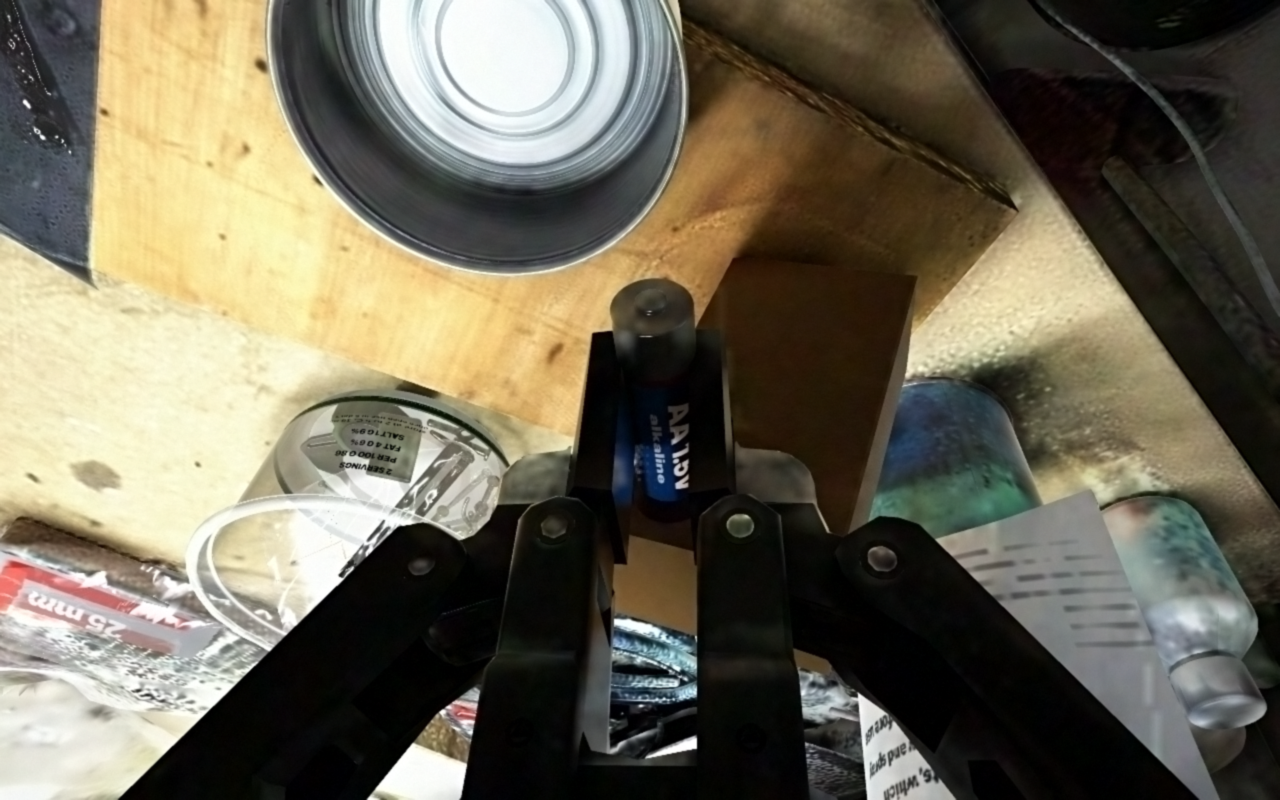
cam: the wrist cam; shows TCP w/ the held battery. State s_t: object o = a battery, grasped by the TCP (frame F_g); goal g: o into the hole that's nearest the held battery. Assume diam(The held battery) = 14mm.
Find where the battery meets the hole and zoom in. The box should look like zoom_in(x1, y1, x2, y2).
zoom_in(520, 220, 860, 560)
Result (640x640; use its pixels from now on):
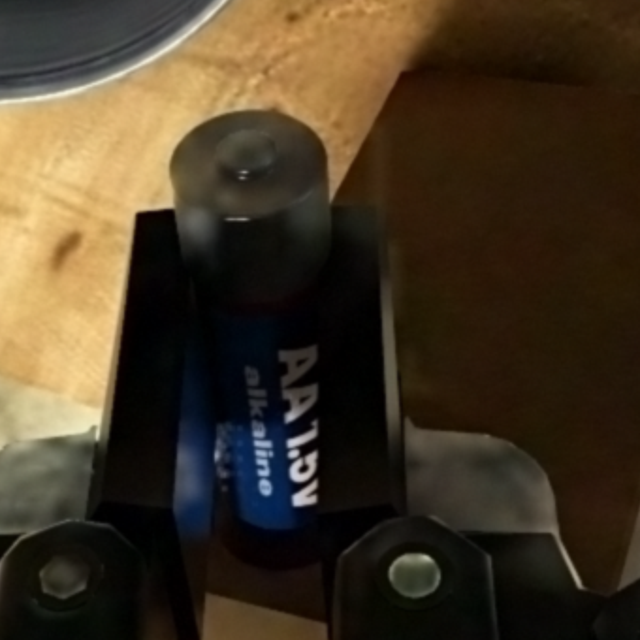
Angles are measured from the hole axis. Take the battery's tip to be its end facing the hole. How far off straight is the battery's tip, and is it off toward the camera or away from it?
6°, away from the camera
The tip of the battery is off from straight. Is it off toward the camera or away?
away
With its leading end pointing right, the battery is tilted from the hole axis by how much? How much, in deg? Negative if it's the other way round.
-3
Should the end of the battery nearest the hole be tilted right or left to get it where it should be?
right
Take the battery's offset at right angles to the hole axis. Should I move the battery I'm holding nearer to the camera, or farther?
I should move it nearer.
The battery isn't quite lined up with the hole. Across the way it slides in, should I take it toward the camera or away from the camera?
toward
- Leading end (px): (281, 479)
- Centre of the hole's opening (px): (286, 511)
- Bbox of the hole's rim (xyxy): [214, 456, 358, 570]
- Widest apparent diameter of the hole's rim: 144 px
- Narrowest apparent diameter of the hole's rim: 112 px
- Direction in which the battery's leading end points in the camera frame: [0.09, 0.64, 0.76]
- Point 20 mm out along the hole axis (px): (263, 390)
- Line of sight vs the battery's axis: 35°
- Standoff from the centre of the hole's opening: 3 mm
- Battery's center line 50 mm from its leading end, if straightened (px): (213, 118)
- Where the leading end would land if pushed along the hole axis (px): (284, 499)
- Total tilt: 7°
